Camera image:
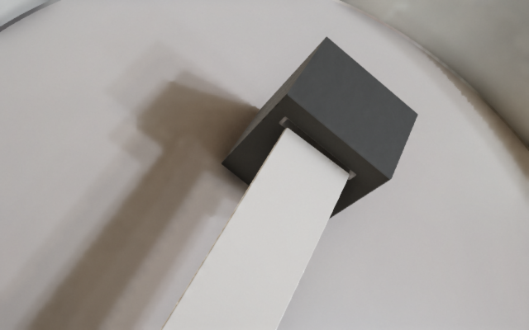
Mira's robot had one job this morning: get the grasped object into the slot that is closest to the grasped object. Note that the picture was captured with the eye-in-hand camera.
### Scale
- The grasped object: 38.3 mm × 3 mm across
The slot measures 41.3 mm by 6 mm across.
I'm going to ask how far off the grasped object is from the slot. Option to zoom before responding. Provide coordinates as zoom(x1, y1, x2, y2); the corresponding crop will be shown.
zoom(150, 30, 440, 320)
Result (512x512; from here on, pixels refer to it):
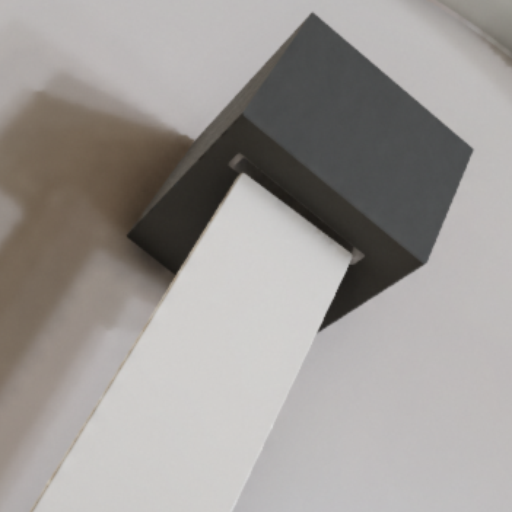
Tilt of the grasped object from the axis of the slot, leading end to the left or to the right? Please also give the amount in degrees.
1 degree left
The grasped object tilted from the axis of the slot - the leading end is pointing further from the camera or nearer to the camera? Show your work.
If it were straight, the grasped object would be seen about 47° from end-on
It's seen about 49° from end-on
Its tail end leans 49 - 47 = 2° further from the camera, so its leading end points nearer to the camera
So: nearer
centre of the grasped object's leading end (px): (296, 214)
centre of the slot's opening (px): (296, 210)
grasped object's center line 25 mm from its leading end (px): (261, 279)
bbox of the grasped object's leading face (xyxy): [239, 170, 353, 258]
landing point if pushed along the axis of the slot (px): (297, 212)
